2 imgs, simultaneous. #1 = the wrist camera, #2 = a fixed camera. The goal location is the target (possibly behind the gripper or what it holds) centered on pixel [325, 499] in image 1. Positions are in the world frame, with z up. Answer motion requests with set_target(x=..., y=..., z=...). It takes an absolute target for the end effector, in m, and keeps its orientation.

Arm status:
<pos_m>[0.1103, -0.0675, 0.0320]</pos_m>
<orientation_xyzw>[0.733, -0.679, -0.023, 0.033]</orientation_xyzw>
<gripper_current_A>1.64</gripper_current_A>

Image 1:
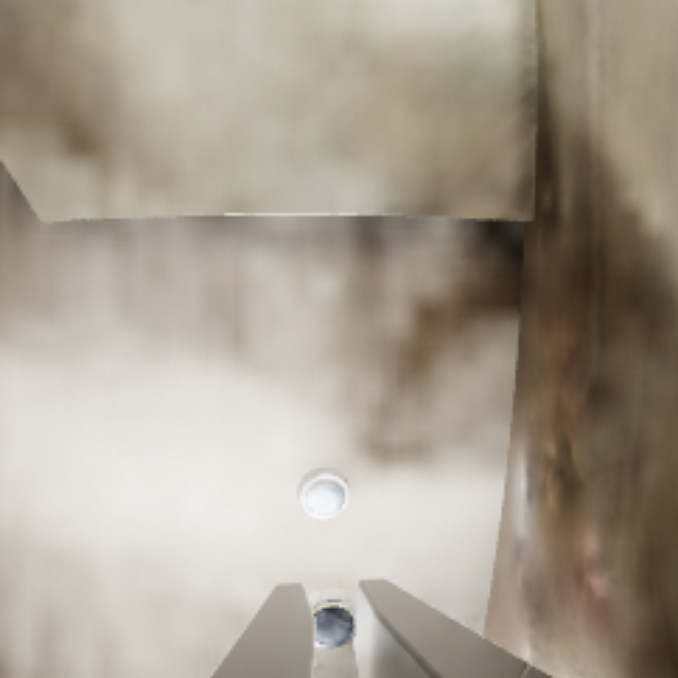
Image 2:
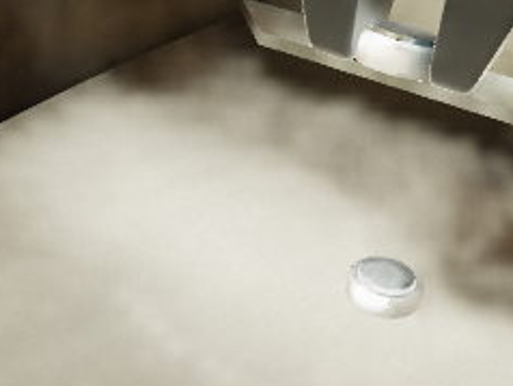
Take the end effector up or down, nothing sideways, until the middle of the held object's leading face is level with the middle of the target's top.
set_target(x=0.1103, y=-0.0675, z=0.0074)

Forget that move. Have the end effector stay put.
set_target(x=0.1103, y=-0.0675, z=0.0320)

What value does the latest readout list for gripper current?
1.64 A
